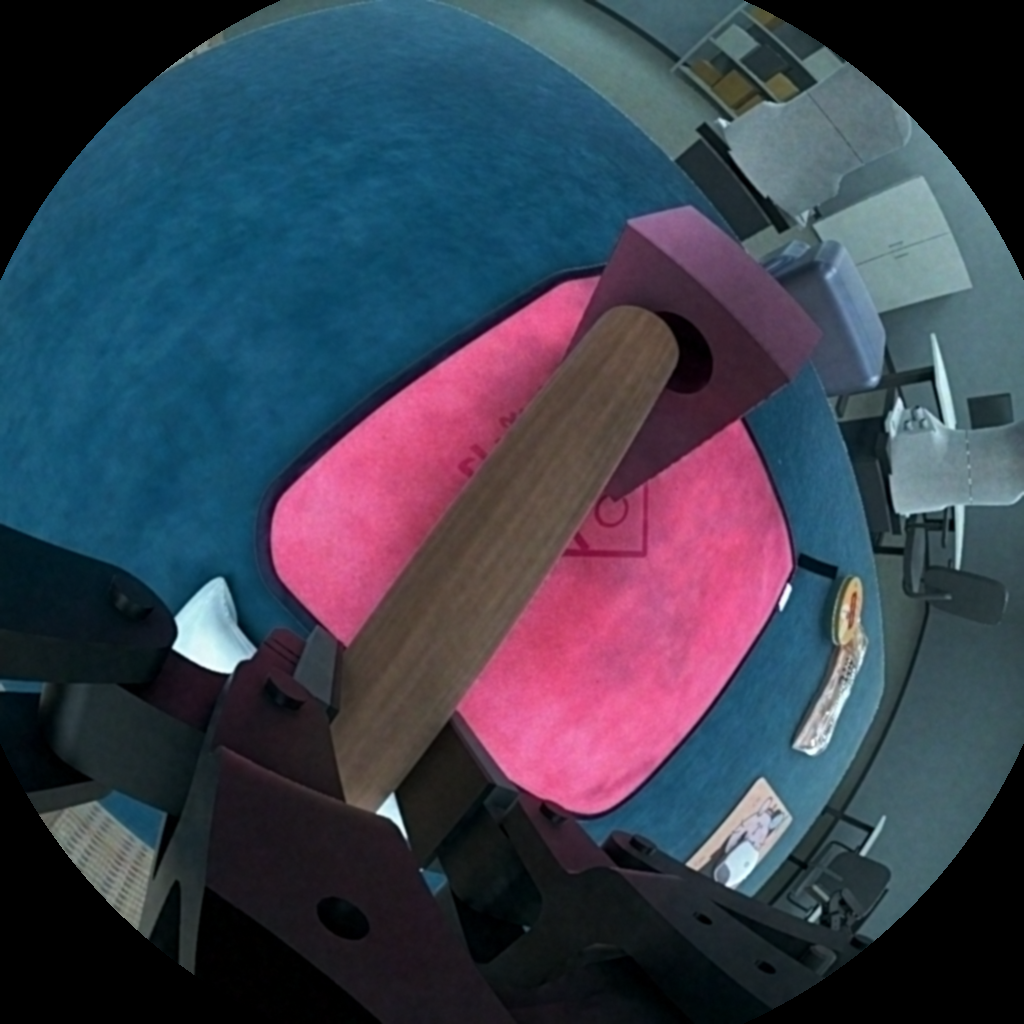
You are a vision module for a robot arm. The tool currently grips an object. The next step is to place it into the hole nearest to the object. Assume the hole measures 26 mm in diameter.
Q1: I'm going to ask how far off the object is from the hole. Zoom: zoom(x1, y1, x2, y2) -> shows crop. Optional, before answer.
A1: zoom(400, 230, 890, 720)
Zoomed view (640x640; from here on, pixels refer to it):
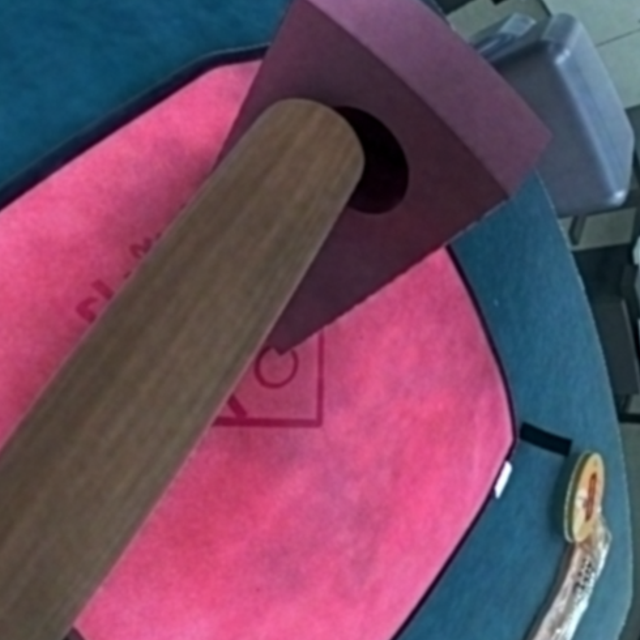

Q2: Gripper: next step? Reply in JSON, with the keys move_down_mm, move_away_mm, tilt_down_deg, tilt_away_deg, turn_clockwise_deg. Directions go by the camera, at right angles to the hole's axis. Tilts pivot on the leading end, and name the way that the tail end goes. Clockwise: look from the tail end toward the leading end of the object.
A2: {"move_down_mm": 8.7, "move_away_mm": -4.1, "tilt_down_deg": -14, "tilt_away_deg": 2, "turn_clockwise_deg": 0}
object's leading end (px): (313, 142)
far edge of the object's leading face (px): (284, 165)
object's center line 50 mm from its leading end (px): (195, 311)
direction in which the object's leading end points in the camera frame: [0.56, -0.79, 0.26]
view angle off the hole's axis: 41°
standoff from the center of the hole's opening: 3 mm
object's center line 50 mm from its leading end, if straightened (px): (141, 261)
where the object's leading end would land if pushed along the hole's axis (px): (321, 137)
